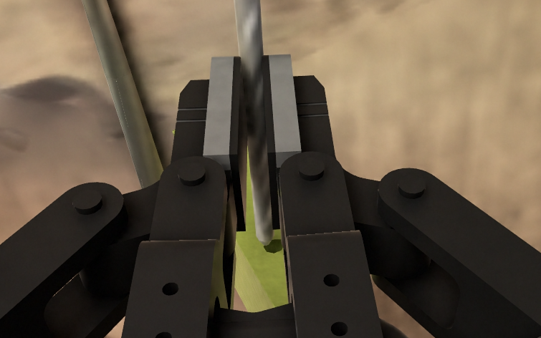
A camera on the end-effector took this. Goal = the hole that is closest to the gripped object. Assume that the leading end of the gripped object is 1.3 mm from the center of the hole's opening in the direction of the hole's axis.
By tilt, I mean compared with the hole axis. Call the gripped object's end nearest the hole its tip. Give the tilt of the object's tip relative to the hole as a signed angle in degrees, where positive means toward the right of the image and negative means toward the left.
-5°
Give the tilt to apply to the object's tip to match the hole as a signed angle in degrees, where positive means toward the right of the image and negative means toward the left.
+5°
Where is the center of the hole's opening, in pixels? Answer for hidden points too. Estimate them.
(273, 245)
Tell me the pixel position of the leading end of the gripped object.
(265, 243)
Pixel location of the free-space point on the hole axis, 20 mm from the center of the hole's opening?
(264, 194)
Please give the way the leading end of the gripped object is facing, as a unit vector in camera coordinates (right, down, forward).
[-0.01, 0.72, 0.70]
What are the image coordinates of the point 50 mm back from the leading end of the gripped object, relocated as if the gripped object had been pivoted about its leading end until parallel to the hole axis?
(236, 99)
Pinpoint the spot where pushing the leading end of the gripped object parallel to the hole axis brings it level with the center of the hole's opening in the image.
(266, 246)
